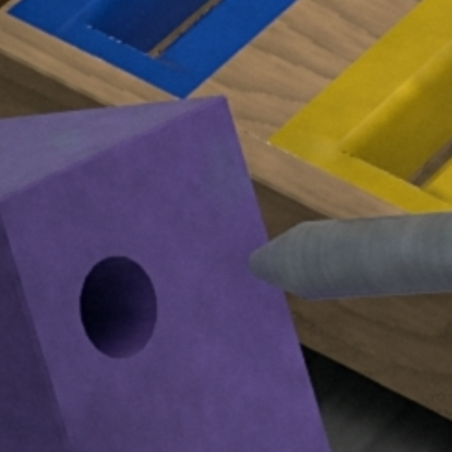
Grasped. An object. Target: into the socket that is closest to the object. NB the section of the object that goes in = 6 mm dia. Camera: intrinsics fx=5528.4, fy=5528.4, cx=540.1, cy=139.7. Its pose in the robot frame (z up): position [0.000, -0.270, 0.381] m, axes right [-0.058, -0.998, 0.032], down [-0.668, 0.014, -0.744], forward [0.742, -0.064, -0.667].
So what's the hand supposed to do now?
Move the object 2.6 mm down in the image and 2.2 mm away from the camera. Then slide it straight in.
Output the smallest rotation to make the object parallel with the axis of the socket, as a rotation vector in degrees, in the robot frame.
[0, 0, 0]
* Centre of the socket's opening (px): (118, 307)
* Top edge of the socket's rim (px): (115, 255)
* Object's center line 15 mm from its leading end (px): (392, 255)
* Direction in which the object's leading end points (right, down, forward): [-0.72, 0.06, 0.69]
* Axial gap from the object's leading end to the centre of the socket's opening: 18.8 mm
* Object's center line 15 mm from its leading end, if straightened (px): (391, 254)
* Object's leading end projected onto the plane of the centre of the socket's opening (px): (95, 276)
